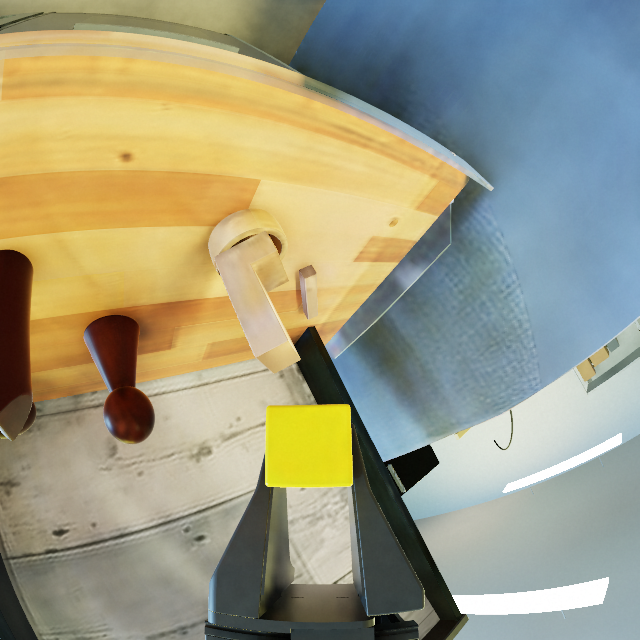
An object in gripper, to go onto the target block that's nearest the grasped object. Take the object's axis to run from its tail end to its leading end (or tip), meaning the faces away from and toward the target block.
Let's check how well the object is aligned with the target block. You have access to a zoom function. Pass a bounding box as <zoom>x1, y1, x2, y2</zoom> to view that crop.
<zoom>200, 300, 410, 510</zoom>
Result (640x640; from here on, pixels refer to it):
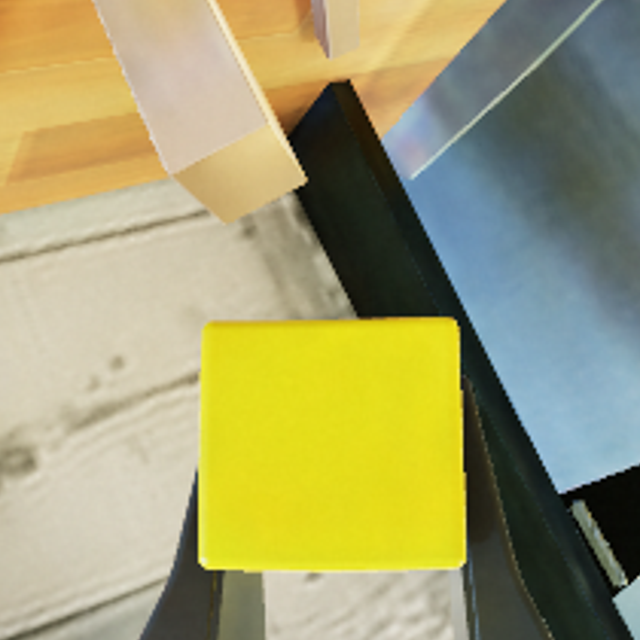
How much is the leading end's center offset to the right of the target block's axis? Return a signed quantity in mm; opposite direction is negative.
1.2
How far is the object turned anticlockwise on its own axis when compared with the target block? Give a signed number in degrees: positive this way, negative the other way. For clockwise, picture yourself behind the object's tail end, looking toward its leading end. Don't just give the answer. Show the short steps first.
Across its leading end, its midline runs from (242, 356) to (447, 352)
Matched to the target block, that would run from (244, 357) to (447, 350)
So it's rolled about 5° clockwise
Answer: -5
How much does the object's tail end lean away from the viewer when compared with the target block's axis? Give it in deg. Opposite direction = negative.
-1
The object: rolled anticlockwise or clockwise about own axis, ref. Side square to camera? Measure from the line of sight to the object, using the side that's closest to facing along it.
anticlockwise
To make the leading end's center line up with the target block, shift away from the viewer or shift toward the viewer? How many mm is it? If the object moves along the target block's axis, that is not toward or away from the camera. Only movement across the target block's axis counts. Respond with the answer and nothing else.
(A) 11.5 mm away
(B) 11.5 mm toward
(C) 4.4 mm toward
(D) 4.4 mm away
C
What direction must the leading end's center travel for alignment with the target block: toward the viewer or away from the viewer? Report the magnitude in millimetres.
toward, 4.4 mm
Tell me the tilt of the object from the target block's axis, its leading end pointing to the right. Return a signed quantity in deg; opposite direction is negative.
26
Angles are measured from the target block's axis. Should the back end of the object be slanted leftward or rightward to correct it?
It should be slanted rightward.
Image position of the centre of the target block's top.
(247, 180)
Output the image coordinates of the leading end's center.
(344, 355)
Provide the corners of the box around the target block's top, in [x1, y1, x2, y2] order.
[168, 123, 312, 226]
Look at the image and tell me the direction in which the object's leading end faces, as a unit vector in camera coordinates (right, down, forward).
[-0.02, -0.90, 0.43]
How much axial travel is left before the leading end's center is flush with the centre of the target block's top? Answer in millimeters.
28.4 mm
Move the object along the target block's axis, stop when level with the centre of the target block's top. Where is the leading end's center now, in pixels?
(259, 185)
